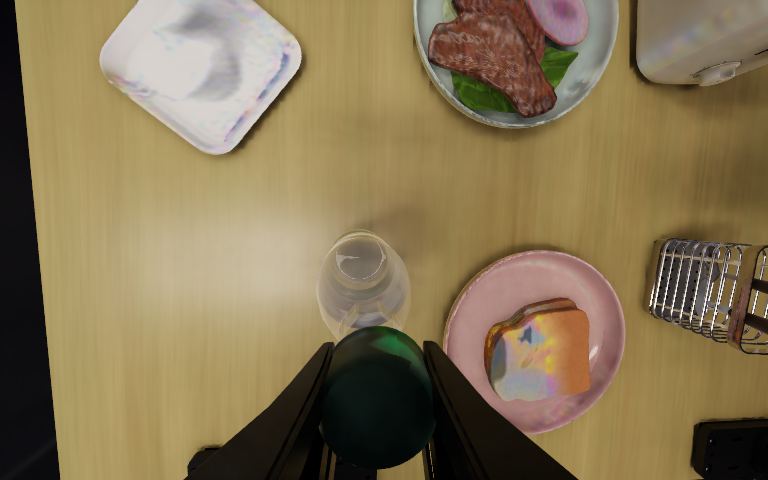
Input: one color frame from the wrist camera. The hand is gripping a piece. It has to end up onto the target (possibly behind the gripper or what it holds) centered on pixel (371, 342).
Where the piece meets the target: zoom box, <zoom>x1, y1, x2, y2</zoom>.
<zoom>270, 240, 480, 450</zoom>
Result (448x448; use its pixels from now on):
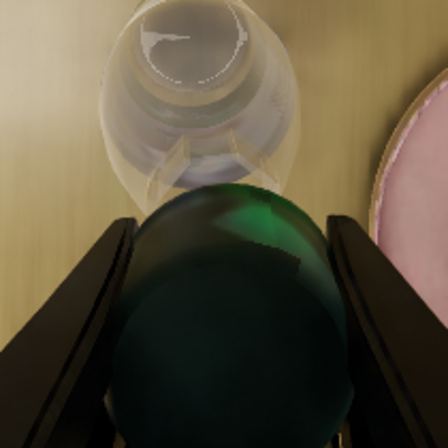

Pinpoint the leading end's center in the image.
[228, 292]

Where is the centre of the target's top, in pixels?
[216, 217]

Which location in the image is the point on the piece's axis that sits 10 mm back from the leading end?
[229, 333]

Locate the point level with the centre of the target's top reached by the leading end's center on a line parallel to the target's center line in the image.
[217, 217]

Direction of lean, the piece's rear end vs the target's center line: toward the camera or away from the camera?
toward

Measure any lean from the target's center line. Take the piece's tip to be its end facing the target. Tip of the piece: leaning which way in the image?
Right

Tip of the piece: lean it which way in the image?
Left
